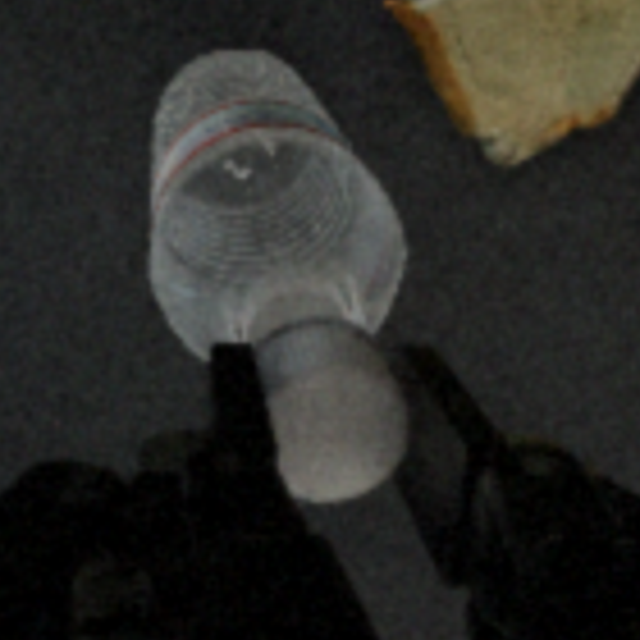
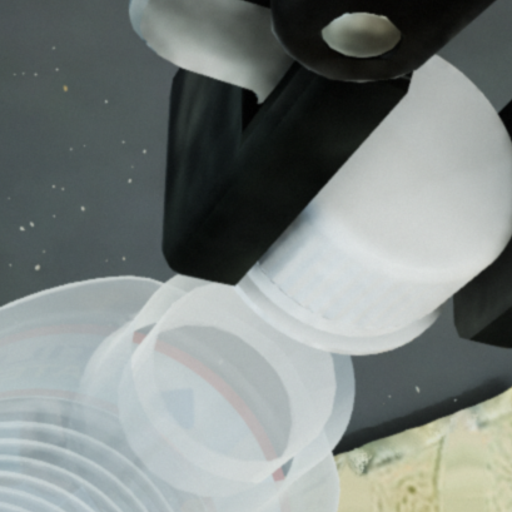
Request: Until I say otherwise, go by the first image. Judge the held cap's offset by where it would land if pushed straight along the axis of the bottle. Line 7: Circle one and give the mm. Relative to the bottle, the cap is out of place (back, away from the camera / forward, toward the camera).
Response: Forward, toward the camera, 4.7 mm
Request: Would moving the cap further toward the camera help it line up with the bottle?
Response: No
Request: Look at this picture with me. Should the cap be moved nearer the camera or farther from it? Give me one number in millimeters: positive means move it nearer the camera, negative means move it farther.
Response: -4.7 mm
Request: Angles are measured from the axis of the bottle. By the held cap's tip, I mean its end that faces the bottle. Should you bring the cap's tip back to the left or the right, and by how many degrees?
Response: The right, 2°
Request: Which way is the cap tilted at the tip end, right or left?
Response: Left
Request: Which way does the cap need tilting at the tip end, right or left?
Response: Right
